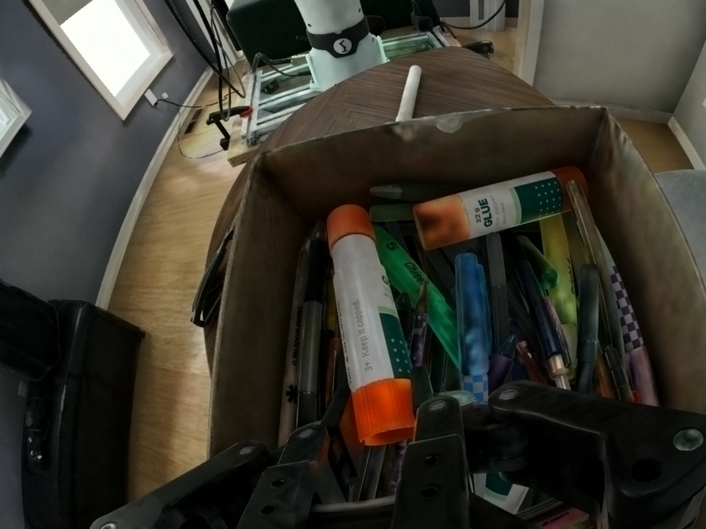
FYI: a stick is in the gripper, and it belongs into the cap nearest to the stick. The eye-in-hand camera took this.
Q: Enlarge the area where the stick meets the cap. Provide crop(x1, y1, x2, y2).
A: crop(250, 230, 450, 430)
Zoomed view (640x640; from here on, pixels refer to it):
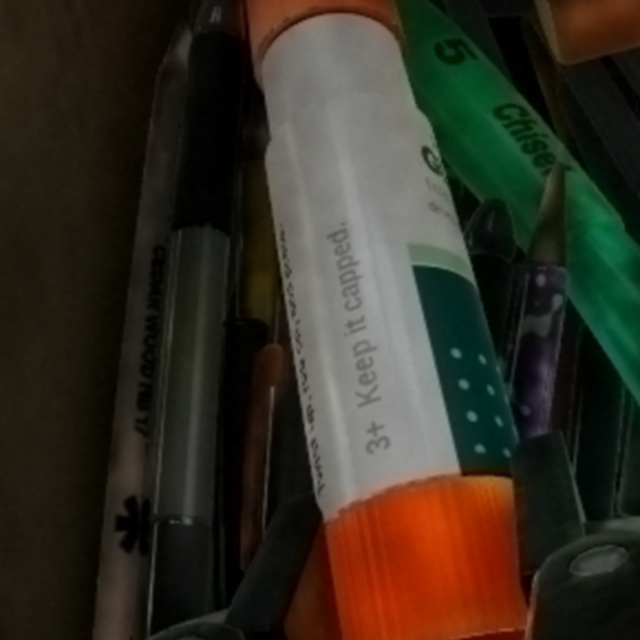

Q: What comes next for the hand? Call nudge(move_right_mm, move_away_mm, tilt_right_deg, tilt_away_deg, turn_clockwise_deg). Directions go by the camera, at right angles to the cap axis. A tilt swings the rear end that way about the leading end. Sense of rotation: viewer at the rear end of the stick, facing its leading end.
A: nudge(0.1, 1.5, -1, 0, 0)
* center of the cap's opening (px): (331, 63)
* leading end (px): (331, 66)
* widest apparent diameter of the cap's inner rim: 141 px
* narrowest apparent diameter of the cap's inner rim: 98 px
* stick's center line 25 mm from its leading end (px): (356, 180)
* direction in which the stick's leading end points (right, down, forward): [-0.15, -0.72, 0.68]
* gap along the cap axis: 2 mm
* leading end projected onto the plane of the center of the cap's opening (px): (329, 57)
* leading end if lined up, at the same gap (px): (333, 72)
